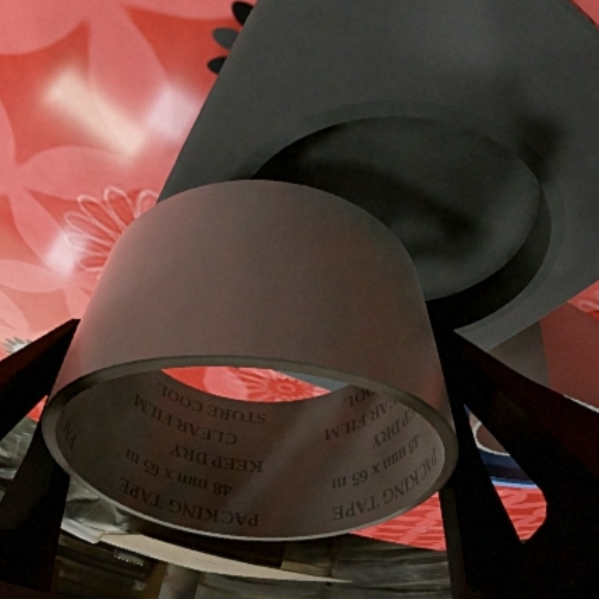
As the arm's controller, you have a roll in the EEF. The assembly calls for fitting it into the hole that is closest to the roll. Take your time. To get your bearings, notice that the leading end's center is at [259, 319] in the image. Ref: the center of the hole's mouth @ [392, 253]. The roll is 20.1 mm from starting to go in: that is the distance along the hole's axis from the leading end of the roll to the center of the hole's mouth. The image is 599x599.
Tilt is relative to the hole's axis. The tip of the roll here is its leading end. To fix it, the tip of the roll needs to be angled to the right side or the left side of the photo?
It needs to be angled to the right side.

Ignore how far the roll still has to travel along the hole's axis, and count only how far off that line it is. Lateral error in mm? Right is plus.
-32.7 mm

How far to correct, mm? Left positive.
-32.7 mm

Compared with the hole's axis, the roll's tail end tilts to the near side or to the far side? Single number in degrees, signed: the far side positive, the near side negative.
-10

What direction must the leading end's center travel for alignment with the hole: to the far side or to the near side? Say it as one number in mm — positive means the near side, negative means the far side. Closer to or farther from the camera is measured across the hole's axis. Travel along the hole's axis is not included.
7.7

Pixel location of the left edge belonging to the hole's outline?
[233, 237]

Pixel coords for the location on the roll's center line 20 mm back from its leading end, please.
[254, 382]

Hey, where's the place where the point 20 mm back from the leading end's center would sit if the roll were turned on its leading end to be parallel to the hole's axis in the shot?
[244, 388]

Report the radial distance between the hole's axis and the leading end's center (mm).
33.6
